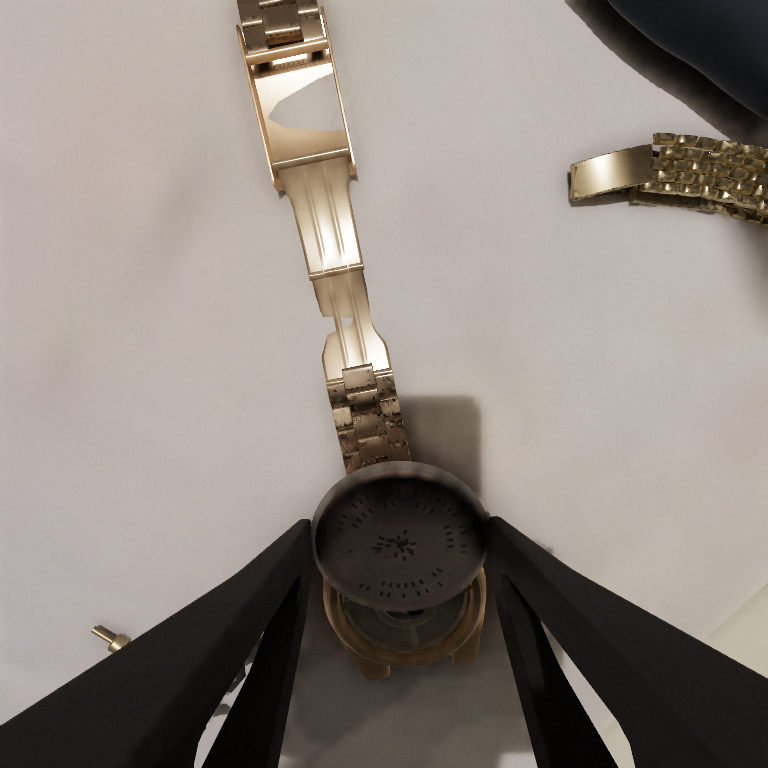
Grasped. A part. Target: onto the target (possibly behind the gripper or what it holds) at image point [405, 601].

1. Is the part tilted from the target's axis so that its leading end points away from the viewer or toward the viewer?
Toward
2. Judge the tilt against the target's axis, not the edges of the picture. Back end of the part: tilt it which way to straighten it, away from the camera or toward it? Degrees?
Toward the camera, 9°
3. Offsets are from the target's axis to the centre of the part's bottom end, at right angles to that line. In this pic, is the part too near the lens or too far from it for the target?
Too near
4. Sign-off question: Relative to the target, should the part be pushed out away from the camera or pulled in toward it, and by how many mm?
Out away from the camera, 28 mm
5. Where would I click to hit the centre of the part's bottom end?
(399, 539)
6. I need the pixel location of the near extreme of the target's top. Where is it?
(399, 528)
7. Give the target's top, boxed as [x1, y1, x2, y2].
[329, 530, 481, 668]
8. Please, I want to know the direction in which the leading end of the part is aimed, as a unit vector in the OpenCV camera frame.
[0.01, -0.30, 0.95]
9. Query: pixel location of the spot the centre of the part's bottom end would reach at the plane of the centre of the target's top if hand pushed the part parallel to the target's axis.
(398, 522)
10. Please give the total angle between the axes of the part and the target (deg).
9°
